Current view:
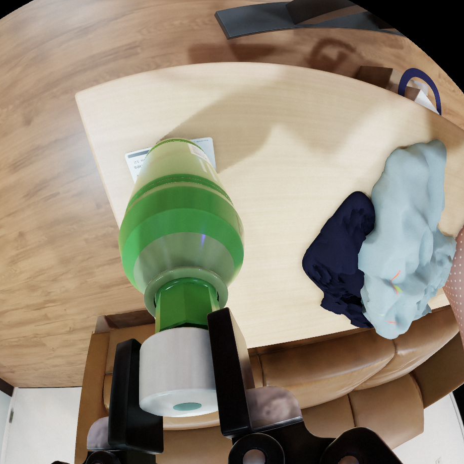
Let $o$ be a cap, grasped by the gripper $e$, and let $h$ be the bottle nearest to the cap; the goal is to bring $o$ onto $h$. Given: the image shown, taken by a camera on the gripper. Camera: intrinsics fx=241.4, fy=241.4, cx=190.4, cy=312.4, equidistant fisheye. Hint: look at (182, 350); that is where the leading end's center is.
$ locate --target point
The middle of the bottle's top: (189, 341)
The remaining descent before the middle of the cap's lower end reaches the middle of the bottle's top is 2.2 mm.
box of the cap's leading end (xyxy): [139, 325, 224, 368]
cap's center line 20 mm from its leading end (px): (187, 405)
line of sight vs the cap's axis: 61 degrees
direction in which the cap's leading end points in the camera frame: [-0.09, -0.79, 0.61]
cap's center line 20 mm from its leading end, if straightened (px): (186, 404)
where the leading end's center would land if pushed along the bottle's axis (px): (182, 344)
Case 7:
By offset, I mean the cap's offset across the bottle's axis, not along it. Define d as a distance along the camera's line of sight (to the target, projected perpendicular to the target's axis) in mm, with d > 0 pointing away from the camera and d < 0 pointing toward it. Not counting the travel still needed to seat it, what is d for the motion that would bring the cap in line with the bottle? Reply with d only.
-2.1
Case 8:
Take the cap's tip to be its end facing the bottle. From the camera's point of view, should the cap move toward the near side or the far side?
Toward the near side.
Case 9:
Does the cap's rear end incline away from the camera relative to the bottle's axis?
yes
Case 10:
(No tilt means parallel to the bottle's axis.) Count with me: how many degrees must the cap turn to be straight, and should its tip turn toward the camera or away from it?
2 degrees, away from the camera.
